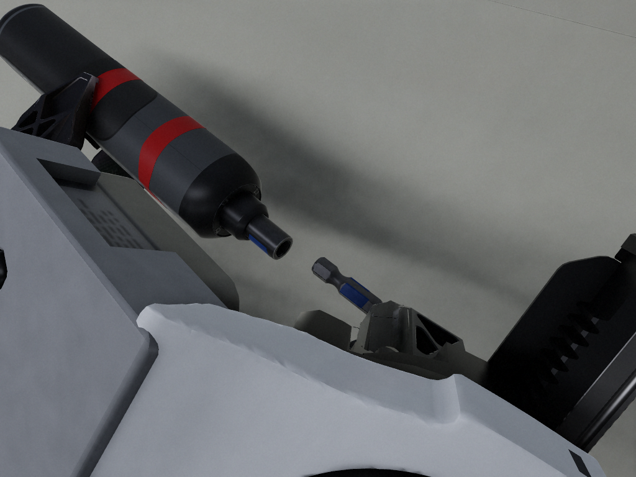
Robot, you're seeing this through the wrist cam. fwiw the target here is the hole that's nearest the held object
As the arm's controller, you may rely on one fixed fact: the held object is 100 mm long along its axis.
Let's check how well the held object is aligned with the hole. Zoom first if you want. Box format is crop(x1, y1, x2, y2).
crop(270, 190, 430, 350)
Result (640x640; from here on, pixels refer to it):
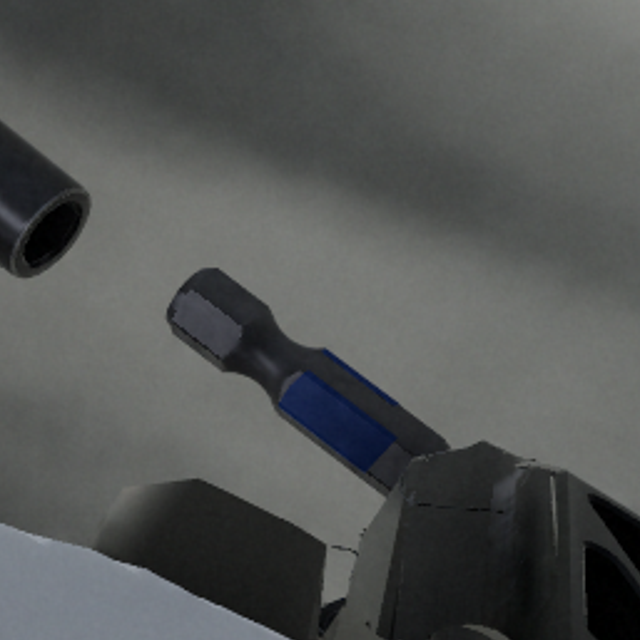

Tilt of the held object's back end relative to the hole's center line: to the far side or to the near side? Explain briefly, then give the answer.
Leading end at [185, 293]
20 mm back along its center line: [369, 433]
If it were straight, that would be at [360, 436]
The difference has a component of 6.9 px to the far side
At about 3.18 px/mm, that's 6.9 / 3.18 = 2.2 mm
Its back end leans asin(2.2 / 20) = 6° that way, so its leading end points to the near side
Final answer: far side

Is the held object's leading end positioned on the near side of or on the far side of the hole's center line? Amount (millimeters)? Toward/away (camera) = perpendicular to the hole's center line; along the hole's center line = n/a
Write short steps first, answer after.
Leading end at [185, 293], hole at [52, 234]
Gap along the axis ≈ 14.7 mm
Pushed straight in, it lands at [65, 195]
Its miss has a component of 15.0 px to the near side
Scale that way ≈ 4.72 px/mm
Offset = 15.0 / 4.72 = 3.2 mm
Final answer: 3.2 mm to the near side

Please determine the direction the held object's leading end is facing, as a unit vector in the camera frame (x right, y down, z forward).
[-0.77, -0.57, 0.28]

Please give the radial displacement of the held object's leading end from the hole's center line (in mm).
4.6
